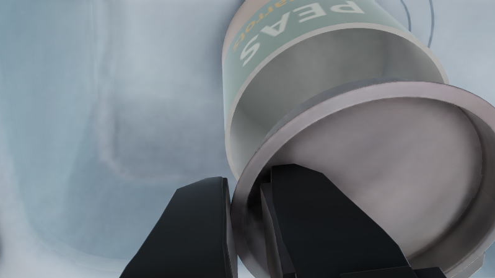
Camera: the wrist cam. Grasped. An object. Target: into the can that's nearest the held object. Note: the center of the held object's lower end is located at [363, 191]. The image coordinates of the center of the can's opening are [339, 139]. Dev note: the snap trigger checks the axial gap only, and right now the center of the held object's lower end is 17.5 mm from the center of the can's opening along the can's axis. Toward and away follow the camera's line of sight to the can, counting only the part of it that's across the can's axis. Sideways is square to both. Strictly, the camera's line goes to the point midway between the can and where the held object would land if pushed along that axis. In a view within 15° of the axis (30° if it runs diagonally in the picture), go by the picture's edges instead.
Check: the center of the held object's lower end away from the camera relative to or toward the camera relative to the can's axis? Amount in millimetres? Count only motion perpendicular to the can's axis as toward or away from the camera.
5 mm away

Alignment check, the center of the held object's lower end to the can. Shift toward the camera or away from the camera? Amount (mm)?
5 mm toward

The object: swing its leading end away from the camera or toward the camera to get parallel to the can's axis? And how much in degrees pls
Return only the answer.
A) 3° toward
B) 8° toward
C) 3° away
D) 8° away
A

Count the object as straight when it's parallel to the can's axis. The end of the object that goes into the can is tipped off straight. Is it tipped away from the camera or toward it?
away

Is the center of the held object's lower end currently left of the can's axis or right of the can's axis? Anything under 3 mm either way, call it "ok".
ok

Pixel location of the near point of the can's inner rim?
[295, 42]

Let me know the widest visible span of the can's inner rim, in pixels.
225

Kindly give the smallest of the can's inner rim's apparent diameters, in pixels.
179

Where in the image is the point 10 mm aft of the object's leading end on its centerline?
[375, 218]

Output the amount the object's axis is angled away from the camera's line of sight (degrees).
42

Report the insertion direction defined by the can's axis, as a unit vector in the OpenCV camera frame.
[-0.12, -0.63, 0.77]

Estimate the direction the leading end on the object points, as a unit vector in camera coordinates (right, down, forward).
[-0.09, -0.59, 0.80]

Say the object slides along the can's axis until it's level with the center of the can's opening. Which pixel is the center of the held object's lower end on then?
[345, 151]

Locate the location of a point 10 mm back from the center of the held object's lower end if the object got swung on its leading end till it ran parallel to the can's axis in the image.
[375, 219]
